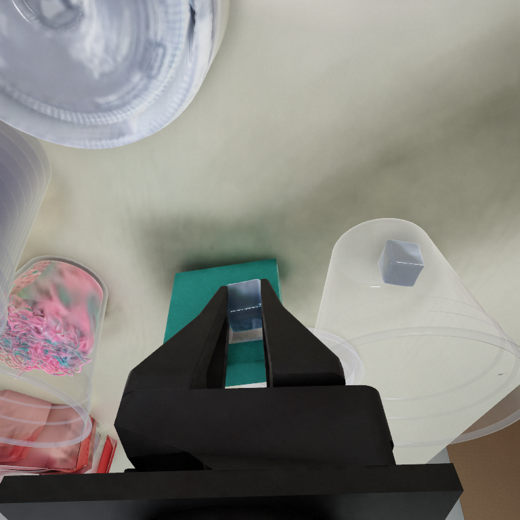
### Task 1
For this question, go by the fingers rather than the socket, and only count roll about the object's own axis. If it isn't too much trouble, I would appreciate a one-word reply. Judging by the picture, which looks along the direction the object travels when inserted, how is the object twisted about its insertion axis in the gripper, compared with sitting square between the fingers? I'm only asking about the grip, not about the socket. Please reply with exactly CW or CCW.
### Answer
CCW
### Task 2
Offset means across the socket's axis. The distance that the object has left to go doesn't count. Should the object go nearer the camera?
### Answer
No
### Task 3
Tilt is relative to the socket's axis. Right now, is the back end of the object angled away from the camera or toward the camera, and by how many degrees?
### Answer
Toward the camera, 5 degrees
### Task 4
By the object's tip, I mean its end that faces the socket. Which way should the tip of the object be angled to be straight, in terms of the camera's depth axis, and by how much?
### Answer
Toward the camera, 5°
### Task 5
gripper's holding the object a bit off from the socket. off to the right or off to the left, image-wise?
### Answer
to the right
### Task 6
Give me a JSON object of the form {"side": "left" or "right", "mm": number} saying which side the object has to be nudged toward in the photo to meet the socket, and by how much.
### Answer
{"side": "left", "mm": 2.1}
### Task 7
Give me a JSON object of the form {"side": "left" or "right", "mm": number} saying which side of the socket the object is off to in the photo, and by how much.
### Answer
{"side": "right", "mm": 2.1}
